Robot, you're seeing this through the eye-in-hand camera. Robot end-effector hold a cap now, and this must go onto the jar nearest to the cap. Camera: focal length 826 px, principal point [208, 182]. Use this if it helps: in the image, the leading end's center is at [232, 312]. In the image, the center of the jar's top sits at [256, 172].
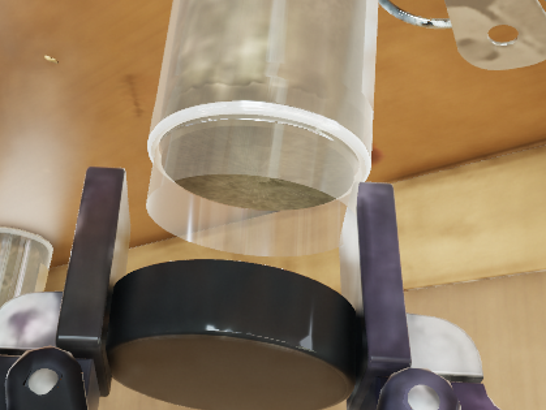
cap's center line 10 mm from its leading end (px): [227, 365]
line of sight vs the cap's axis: 68°
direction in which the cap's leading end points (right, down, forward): [0.11, -0.85, 0.51]
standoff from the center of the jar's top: 27 mm
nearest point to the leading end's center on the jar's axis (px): [241, 310]
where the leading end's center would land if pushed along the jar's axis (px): [248, 175]
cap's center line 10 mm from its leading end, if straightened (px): [226, 367]

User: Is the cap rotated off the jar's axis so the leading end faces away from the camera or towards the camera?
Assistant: away

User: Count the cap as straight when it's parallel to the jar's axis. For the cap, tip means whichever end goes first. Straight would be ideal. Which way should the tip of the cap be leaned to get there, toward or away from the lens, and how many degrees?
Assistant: Toward the lens, 6°

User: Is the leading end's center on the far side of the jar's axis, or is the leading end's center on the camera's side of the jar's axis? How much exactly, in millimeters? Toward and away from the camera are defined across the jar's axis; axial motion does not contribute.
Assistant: 2 mm to the far side

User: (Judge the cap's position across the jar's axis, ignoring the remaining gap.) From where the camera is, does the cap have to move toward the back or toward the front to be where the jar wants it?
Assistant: front

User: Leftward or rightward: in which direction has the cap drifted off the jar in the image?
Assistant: Leftward

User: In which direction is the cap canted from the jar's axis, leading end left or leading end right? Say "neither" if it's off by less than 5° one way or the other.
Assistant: neither
